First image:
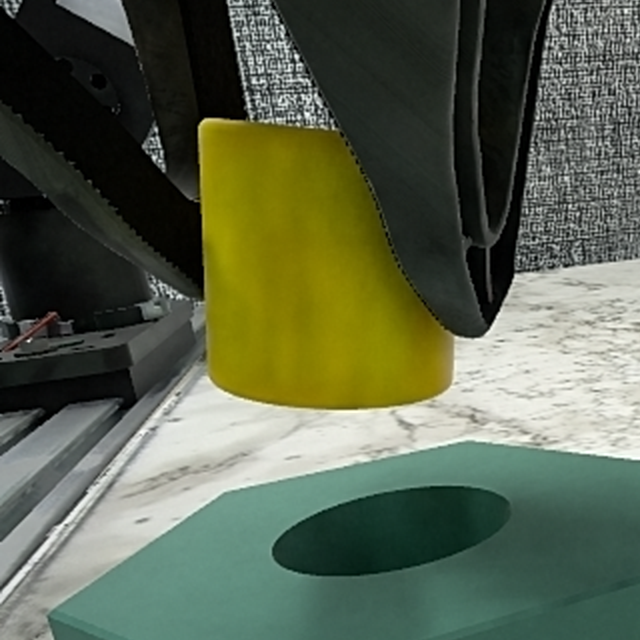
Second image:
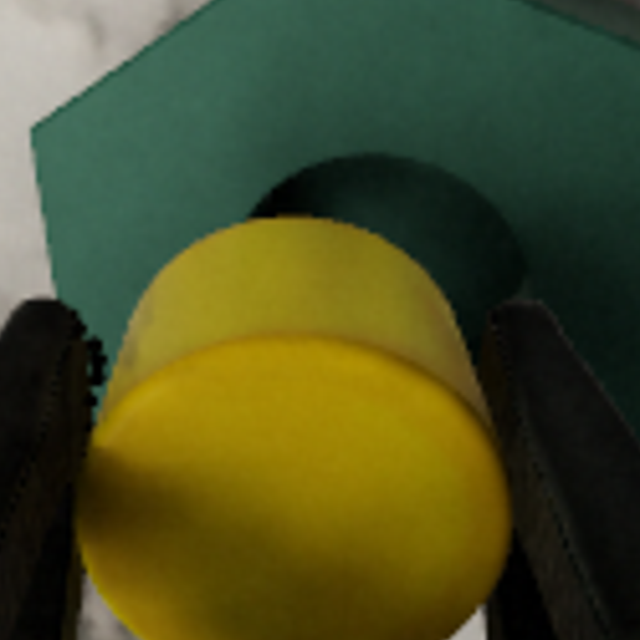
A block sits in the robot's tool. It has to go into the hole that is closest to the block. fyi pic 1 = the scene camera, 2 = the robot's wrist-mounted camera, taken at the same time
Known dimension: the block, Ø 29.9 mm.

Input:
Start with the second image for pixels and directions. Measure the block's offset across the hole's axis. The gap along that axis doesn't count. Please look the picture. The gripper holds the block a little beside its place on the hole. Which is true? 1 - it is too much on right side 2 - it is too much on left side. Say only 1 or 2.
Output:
2
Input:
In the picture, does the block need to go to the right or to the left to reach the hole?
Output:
It needs to go to the right.
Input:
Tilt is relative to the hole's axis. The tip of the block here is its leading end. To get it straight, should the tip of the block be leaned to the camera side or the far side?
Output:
Lean it 5.5° to the camera side.
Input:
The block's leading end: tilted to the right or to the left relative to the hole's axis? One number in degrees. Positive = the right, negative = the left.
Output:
-9.4
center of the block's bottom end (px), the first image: [335, 381]
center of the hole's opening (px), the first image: [395, 525]
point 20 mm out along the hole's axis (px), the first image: [369, 381]
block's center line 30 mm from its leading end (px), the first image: [336, 139]
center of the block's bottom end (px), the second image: [293, 367]
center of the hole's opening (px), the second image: [376, 295]
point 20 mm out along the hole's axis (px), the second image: [348, 374]
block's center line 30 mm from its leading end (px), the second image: [294, 527]
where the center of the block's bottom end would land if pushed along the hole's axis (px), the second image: [329, 290]
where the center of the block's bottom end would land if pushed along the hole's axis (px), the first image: [363, 525]
